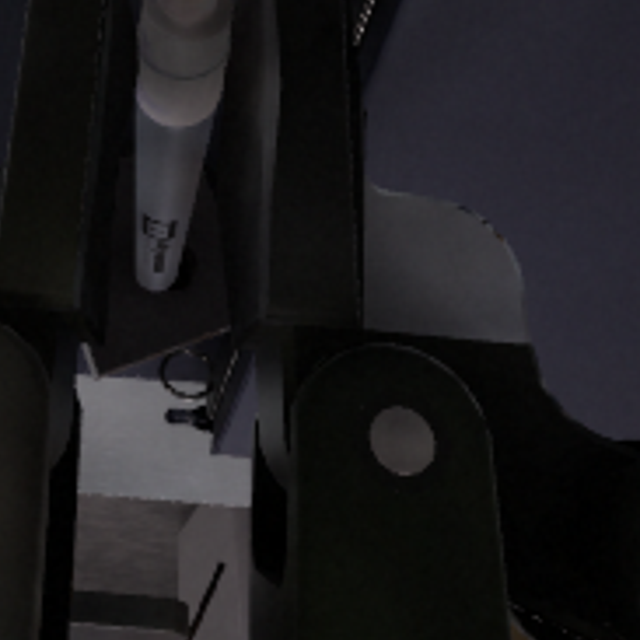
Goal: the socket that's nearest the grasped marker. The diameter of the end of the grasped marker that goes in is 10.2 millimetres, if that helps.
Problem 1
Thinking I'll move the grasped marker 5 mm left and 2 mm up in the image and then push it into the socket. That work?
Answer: No. That move goes the wrong way. Tilt the grasped marker's tail end 4.9° right and 2.2° down in the image, pivoting on its leading end. Move the grasped marker 5 mm right and 2 mm up in the image. Then push it straight in.
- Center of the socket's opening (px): [173, 265]
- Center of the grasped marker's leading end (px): [156, 271]
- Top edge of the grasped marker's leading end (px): [155, 250]
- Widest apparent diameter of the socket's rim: 50 px
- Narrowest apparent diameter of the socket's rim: 48 px
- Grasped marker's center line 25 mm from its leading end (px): [159, 245]
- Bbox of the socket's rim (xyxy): [149, 240, 198, 289]
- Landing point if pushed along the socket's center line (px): [155, 272]
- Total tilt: 5.4°
